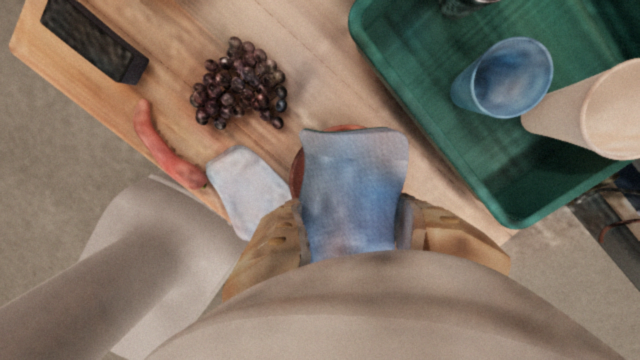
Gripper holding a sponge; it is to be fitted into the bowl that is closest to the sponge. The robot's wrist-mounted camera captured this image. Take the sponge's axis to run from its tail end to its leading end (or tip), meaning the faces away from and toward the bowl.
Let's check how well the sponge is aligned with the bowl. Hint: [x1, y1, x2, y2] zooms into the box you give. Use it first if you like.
[180, 50, 490, 360]
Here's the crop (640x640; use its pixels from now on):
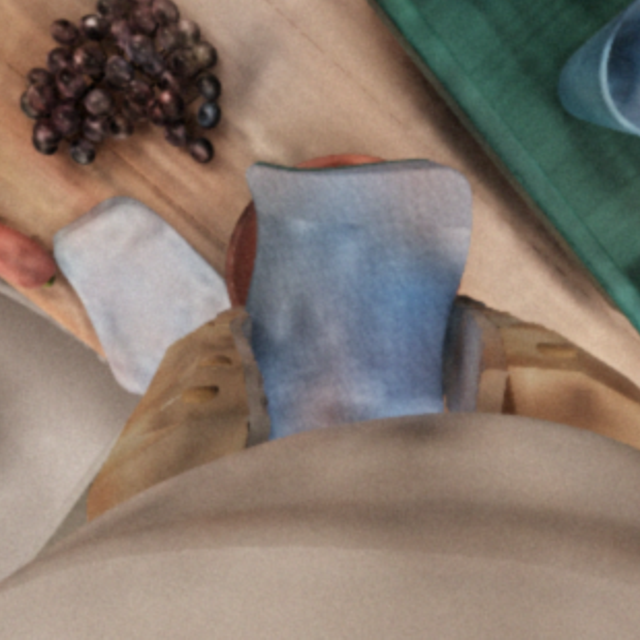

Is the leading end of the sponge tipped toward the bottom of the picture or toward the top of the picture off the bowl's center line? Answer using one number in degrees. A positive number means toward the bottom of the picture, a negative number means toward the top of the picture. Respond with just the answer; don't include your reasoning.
-3

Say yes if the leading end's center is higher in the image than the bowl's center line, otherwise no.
Yes

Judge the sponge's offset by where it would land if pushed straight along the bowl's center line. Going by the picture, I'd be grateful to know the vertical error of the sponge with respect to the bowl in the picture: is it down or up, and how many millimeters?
Up, 14.8 mm
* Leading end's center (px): (347, 318)
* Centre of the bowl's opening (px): (341, 274)
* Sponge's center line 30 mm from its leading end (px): (349, 354)
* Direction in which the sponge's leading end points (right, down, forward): [0.09, -0.29, 0.95]
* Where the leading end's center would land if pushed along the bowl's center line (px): (339, 251)
